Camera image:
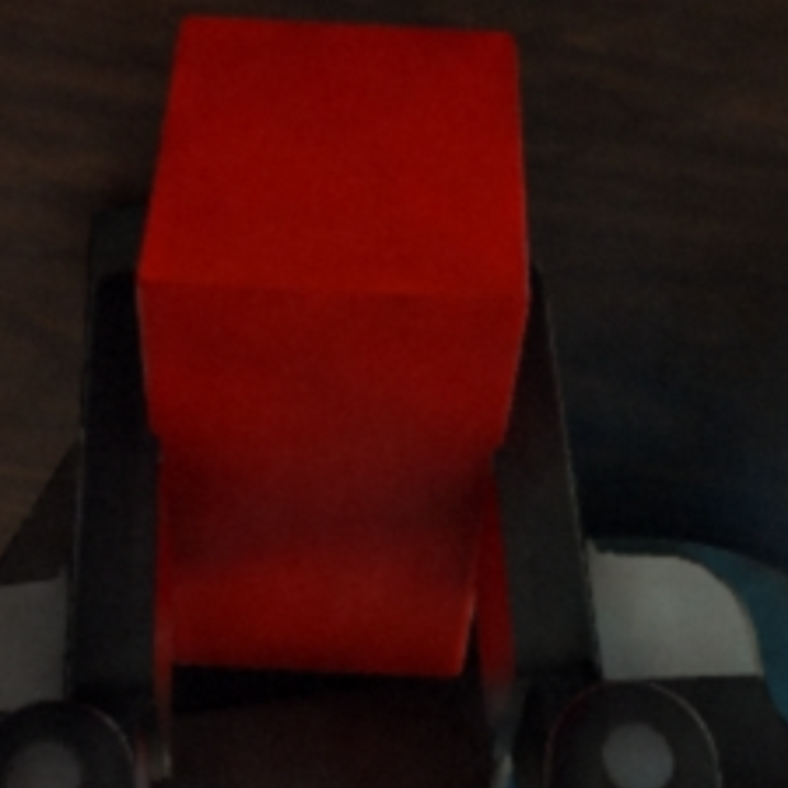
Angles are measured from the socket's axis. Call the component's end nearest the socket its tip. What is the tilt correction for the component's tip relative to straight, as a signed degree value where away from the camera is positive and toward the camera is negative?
-6°
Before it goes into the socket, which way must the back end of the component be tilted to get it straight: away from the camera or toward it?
The back end must be tilted 6° away from the camera.
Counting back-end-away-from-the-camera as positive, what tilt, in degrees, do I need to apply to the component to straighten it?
6 degrees
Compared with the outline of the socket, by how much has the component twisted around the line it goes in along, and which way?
Clockwise, 12°.
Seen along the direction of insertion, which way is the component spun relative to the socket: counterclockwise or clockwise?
It's spun clockwise.
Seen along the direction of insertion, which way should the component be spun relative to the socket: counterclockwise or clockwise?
It should be spun counterclockwise.
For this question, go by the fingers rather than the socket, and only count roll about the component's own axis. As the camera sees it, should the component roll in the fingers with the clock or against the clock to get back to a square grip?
against the clock
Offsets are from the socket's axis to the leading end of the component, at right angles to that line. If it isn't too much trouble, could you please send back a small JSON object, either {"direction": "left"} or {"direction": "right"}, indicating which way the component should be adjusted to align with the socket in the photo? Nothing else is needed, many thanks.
{"direction": "left"}
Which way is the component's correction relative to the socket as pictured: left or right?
Left
